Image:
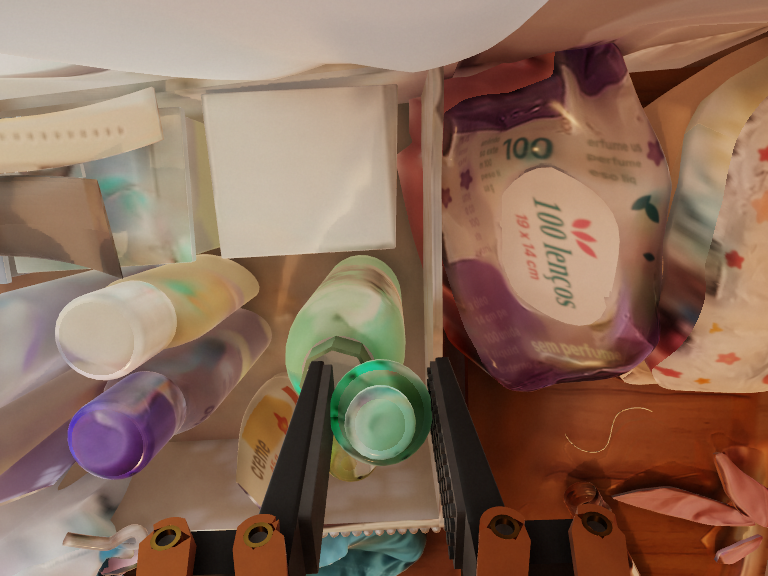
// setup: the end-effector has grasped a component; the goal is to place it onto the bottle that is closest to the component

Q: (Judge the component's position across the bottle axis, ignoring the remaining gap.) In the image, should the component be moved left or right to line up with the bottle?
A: Left

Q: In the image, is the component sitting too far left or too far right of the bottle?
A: Right

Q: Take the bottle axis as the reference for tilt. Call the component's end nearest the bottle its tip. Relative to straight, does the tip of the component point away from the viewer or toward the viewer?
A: away

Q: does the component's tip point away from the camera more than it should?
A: yes

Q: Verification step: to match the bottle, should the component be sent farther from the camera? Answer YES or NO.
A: NO

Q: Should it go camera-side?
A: Yes.

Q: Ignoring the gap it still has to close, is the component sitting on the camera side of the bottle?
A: No
